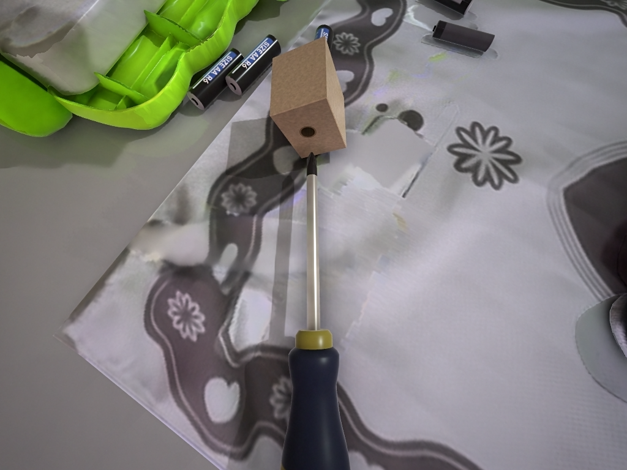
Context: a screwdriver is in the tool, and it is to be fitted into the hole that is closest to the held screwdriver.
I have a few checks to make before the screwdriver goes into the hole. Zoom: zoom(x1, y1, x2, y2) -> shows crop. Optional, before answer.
zoom(250, 100, 350, 200)
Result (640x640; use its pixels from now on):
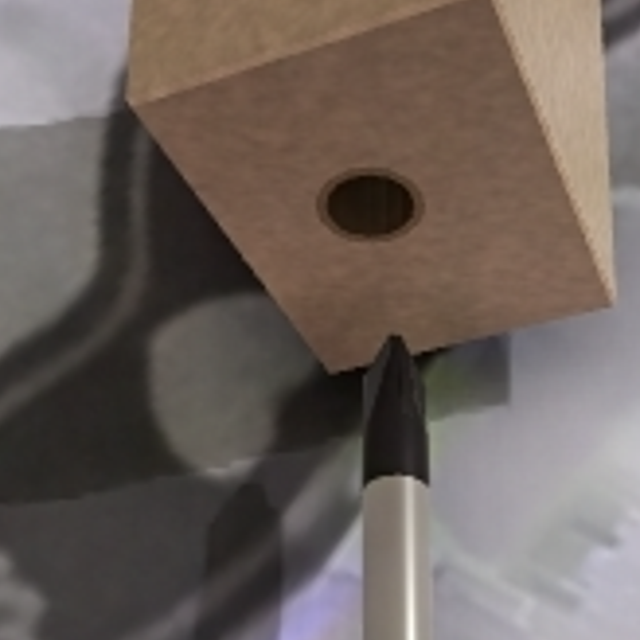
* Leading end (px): [394, 338]
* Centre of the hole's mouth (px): [370, 206]
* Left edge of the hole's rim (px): [325, 206]
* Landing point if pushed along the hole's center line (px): [393, 271]
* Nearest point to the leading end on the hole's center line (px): [370, 277]
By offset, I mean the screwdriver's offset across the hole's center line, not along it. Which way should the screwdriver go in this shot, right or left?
It should go left.
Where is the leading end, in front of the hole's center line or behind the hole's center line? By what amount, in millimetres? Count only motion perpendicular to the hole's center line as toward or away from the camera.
9 mm behind
